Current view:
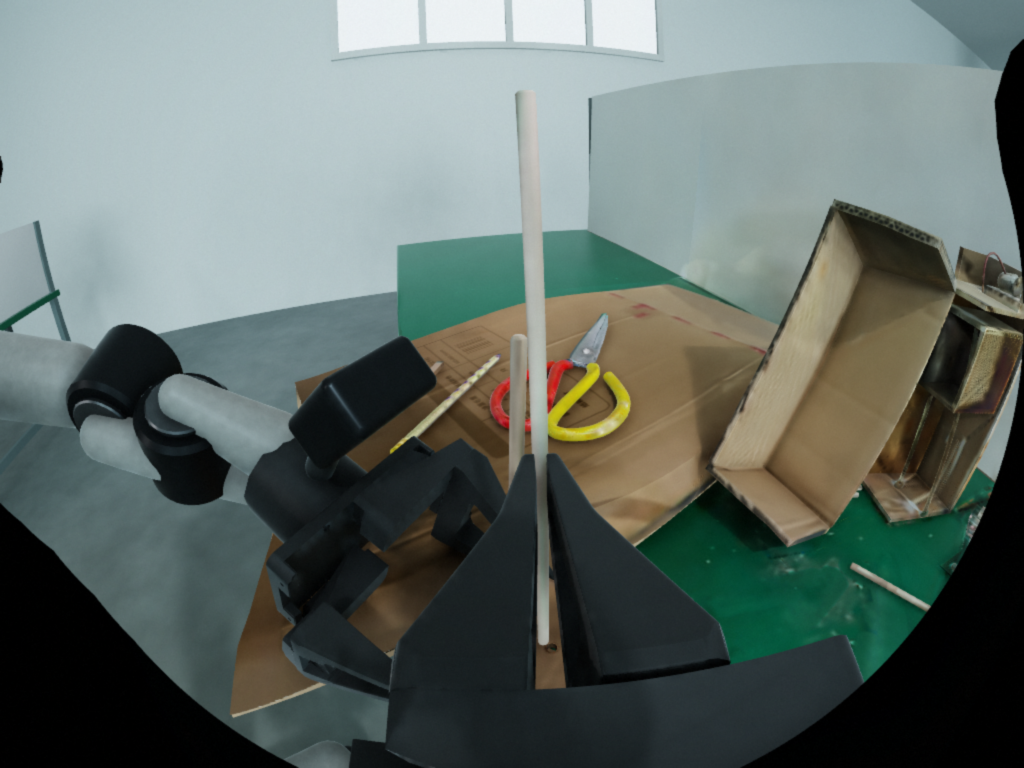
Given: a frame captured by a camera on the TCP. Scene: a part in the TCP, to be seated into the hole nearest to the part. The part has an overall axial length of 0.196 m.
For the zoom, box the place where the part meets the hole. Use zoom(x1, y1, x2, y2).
zoom(520, 580, 620, 680)
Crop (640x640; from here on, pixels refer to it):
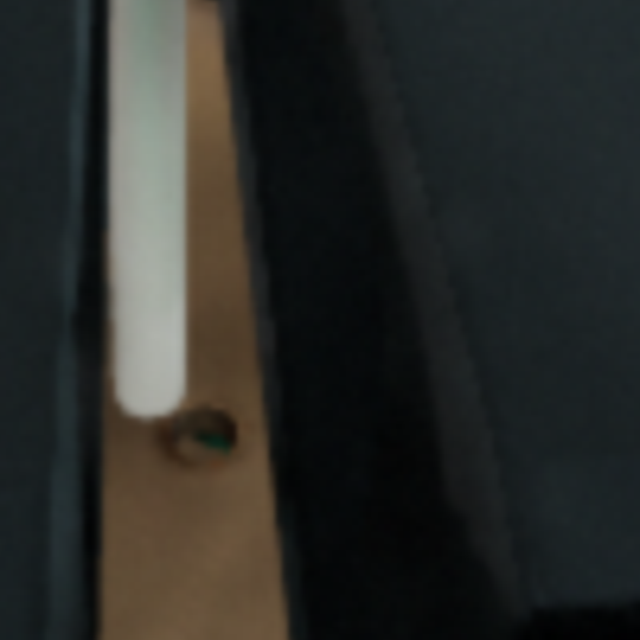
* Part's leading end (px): (149, 393)
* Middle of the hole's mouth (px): (204, 433)
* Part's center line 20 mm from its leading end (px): (147, 240)
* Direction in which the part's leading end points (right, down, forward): [0.05, 0.88, 0.48]
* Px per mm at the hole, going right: 14.9
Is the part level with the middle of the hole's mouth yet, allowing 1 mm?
No
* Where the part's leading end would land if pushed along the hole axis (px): (149, 411)
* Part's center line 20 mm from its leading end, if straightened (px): (154, 240)
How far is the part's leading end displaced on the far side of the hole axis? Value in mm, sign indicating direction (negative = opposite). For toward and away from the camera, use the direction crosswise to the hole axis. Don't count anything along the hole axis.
2
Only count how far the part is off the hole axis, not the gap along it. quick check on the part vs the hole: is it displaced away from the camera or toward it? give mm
away from the camera, 2 mm
